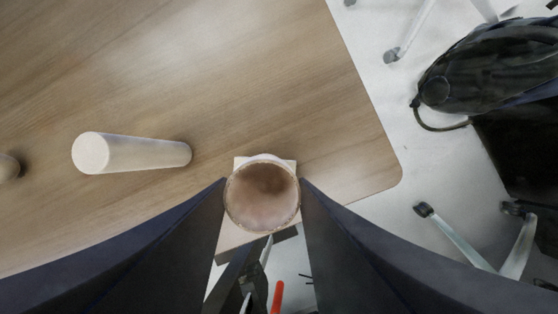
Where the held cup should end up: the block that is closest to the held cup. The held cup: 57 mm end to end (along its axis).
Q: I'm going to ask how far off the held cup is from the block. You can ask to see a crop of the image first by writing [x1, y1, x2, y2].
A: [190, 120, 310, 240]
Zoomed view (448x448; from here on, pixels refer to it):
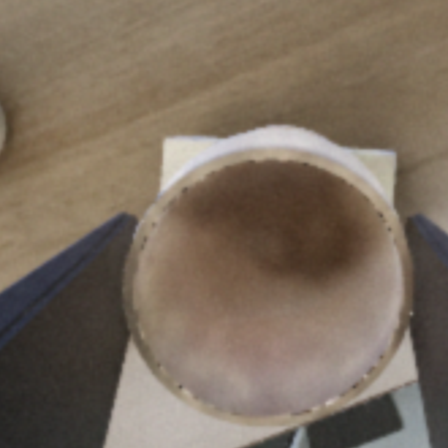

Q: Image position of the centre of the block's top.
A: x=273, y=202

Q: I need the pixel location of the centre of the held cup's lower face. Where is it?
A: x=280, y=207

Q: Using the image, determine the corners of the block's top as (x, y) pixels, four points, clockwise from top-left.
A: x=162, y=136, x=396, y=153, x=387, y=270, x=155, y=248

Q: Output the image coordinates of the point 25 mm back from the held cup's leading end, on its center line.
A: x=276, y=235

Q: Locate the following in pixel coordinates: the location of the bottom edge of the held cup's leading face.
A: x=280, y=288

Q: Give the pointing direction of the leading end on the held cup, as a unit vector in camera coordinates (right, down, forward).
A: [-0.05, -0.12, 0.99]

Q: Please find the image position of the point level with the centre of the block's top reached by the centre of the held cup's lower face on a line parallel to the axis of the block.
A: x=284, y=205

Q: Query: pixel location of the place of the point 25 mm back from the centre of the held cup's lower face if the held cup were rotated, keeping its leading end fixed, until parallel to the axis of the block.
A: x=256, y=222

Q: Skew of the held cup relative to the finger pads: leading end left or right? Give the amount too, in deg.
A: 1 degree right

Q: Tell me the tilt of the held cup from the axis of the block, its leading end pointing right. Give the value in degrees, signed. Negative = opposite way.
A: -10

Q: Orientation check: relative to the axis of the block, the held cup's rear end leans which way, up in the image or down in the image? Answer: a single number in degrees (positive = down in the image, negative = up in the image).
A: +6

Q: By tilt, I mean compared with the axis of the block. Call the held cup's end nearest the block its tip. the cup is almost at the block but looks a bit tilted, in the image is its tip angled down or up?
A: its tip is angled up.
